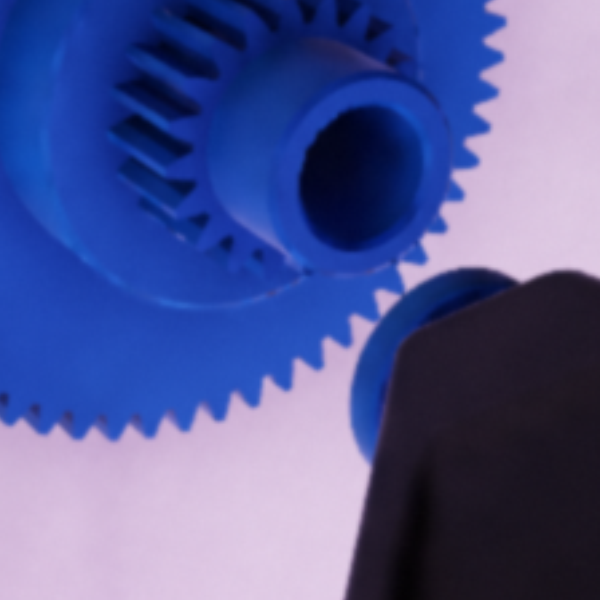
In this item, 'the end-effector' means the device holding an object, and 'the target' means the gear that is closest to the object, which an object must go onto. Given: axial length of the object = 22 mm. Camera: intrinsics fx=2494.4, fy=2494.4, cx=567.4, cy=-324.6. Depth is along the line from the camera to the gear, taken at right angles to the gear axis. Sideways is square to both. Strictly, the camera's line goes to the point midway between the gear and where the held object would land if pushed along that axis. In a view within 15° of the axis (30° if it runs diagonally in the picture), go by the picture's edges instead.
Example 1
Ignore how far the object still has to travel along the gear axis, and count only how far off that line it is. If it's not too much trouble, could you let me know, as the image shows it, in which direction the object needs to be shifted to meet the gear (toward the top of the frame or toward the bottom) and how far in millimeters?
Toward the top of the frame, 8.2 mm

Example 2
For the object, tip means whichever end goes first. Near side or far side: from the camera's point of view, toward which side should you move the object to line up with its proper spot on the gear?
Far side

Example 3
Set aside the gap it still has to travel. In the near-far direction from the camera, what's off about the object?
It's too near the camera.
